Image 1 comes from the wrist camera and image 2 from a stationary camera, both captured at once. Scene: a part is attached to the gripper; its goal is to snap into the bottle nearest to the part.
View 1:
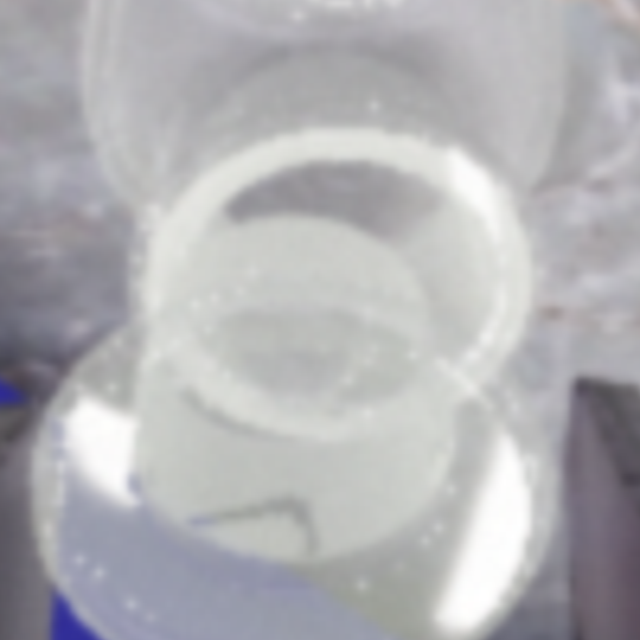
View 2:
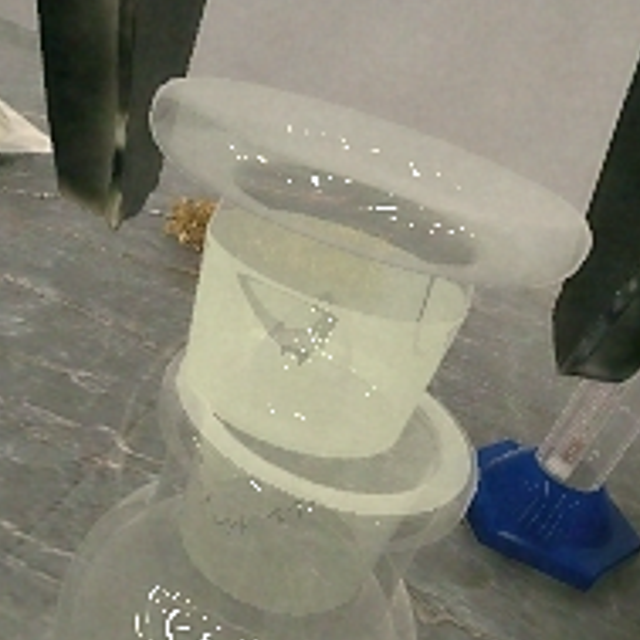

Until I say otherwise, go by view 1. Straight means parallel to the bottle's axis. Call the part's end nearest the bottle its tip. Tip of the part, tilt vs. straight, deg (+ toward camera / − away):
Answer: -4.2°
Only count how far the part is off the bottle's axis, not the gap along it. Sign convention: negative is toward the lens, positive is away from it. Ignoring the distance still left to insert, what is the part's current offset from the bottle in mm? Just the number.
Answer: 2
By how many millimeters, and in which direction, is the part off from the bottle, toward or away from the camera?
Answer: 2 mm away from the camera
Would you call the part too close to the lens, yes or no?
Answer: No
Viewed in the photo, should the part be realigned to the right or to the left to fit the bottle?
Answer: Right
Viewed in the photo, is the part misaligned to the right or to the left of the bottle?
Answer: Left
